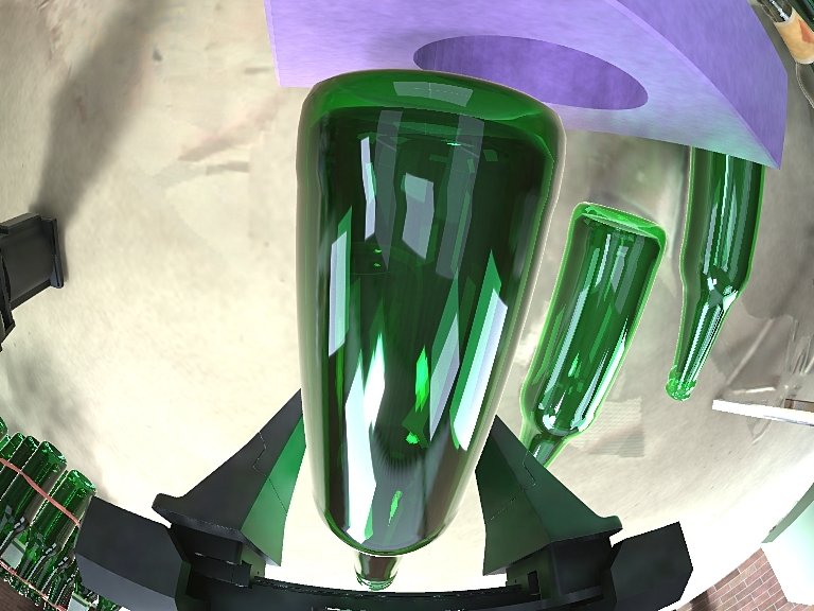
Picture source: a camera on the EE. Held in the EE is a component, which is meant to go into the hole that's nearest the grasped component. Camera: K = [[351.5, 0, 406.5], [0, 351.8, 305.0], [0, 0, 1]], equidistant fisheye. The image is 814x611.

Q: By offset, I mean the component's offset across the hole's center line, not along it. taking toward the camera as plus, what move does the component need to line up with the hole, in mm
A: -16.2 mm
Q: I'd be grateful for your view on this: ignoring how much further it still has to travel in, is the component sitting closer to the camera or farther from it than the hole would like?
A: closer
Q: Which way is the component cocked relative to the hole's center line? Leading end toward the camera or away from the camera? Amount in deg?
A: Toward, 0.2 deg
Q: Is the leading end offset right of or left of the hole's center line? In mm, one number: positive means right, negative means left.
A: -24.2
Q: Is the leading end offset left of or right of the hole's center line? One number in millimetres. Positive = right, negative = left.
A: -24.2
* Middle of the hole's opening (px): (530, 78)
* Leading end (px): (437, 93)
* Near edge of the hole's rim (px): (553, 43)
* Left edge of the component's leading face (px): (327, 88)
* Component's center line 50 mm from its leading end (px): (414, 278)
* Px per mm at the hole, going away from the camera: 0.9
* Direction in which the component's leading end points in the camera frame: [0.11, -0.90, -0.43]
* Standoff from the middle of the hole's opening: 12.2 mm
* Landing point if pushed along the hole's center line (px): (443, 49)
